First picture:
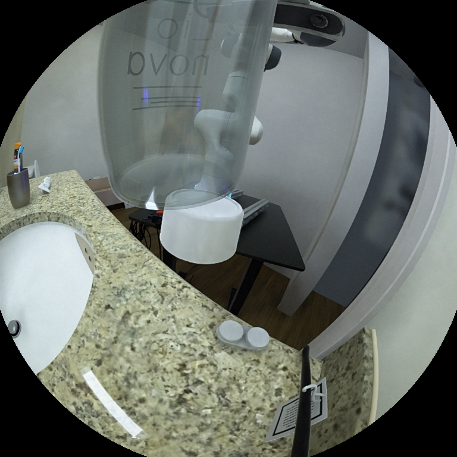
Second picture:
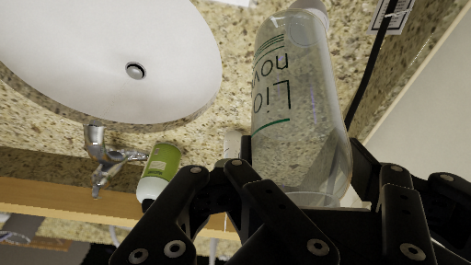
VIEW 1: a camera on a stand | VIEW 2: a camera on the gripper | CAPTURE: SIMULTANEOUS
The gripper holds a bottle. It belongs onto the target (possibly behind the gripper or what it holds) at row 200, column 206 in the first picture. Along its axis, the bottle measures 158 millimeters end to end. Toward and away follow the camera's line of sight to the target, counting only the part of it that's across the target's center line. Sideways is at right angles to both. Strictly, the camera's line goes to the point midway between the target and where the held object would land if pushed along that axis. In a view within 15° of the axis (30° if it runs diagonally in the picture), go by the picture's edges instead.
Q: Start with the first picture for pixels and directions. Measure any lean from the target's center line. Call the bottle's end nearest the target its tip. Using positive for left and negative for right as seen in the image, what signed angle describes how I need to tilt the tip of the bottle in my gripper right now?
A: 8°
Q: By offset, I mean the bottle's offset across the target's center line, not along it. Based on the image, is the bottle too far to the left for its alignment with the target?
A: Yes
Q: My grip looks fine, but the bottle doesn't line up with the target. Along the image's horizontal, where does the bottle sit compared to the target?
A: To the left of it.
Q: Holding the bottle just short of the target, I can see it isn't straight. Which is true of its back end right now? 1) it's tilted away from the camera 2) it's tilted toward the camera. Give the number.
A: 2
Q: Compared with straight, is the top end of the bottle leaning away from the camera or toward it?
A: Toward
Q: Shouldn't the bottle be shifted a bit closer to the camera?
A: Yes
